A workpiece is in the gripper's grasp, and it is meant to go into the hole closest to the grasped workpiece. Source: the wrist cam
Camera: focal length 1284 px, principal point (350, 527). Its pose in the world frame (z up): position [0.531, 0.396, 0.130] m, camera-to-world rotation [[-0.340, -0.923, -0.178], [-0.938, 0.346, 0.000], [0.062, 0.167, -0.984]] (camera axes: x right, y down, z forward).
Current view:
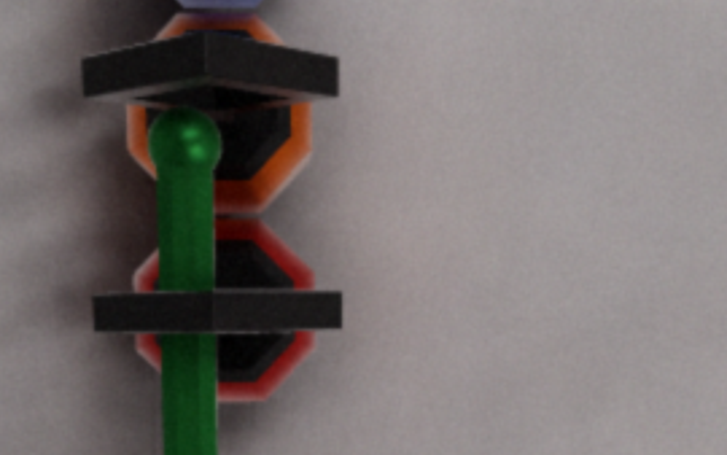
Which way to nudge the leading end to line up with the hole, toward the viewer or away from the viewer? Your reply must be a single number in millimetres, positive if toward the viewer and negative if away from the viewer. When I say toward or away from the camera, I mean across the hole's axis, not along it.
-2.9

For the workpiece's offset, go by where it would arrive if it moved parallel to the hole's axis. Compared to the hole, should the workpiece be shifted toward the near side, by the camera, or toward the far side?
Toward the far side, 2.9 mm.

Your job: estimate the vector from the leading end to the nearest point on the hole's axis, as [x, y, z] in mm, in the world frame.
[-0.6, -1.8, -3.0]

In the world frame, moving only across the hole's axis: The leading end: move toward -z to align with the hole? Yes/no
yes

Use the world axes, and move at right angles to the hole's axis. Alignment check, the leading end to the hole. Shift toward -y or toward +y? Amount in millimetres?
-y, 1.8 mm

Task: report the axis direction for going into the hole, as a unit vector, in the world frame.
[0.95, -0.33, 0.00]

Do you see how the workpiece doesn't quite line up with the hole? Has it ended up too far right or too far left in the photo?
It's ended up too far left.

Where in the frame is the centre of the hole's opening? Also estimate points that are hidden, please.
(211, 97)

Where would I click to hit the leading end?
(183, 106)

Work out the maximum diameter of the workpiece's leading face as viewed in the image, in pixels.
67 px

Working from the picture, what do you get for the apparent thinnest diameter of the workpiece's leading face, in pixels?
10 px

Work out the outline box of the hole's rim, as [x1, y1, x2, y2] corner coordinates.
[131, 83, 291, 109]

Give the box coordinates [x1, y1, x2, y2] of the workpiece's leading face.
[149, 101, 217, 111]

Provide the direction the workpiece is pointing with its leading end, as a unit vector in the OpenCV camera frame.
[0.00, -0.99, -0.17]

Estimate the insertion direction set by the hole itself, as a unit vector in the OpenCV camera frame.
[-0.01, -0.99, -0.17]

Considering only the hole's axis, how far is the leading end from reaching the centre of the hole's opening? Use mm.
1.1 mm

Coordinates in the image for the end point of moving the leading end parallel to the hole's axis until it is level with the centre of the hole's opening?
(183, 90)

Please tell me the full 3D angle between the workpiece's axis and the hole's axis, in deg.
0.8°
